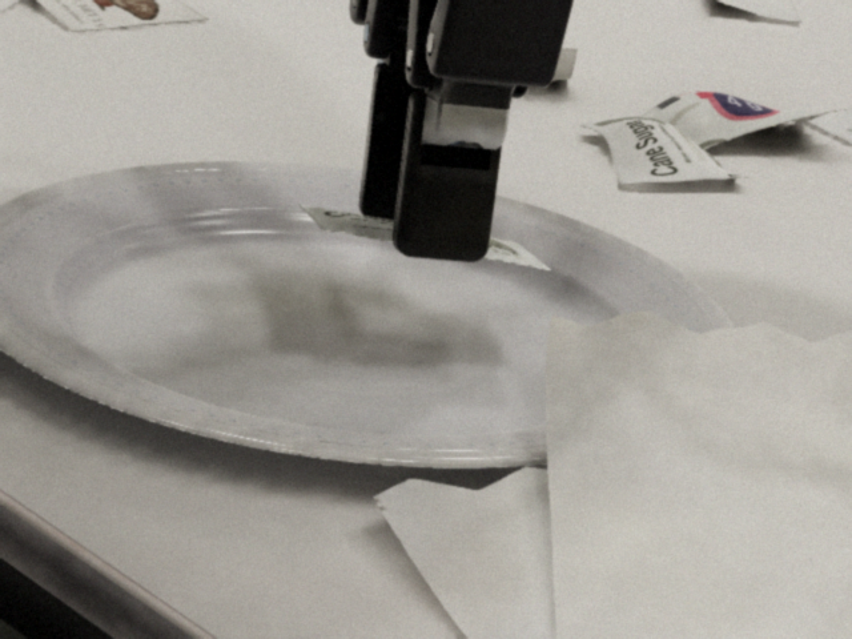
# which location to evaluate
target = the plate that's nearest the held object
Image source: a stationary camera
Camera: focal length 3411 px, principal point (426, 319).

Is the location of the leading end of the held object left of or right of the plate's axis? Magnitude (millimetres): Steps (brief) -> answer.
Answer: Leading end at (422, 238), plate at (350, 294)
Gap along the axis ≈ 18.7 mm
Pushed straight in, it lands at (412, 311)
Its miss has a component of 64.1 px right
Scale that way ≈ 4.2 px/mm
Offset = 64.1 / 4.2 = 15.3 mm
=> Right, 15.3 mm
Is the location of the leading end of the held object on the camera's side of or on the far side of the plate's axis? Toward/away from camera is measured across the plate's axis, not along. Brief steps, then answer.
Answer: Leading end at (422, 238), plate at (350, 294)
Gap along the axis ≈ 18.7 mm
Pushed straight in, it lands at (412, 311)
Its miss has a component of 9.2 px towards the camera
Scale that way ≈ 1.5 px/mm
Offset = 9.2 / 1.5 = 6.1 mm
=> Camera's side
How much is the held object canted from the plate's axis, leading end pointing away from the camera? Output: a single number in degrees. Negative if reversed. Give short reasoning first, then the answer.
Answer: If it were straight, the held object would be seen about 70° from end-on
It's seen about 83° from end-on
Its top leans 83 - 70 = 13° away from the camera, so its leading end points towards the camera
=> -13
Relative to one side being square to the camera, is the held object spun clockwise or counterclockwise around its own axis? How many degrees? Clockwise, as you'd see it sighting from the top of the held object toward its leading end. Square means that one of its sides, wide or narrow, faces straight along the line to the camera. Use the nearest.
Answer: Counterclockwise, 14 degrees
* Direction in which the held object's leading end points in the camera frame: [-0.21, 0.97, 0.15]
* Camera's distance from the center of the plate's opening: 81.5 cm
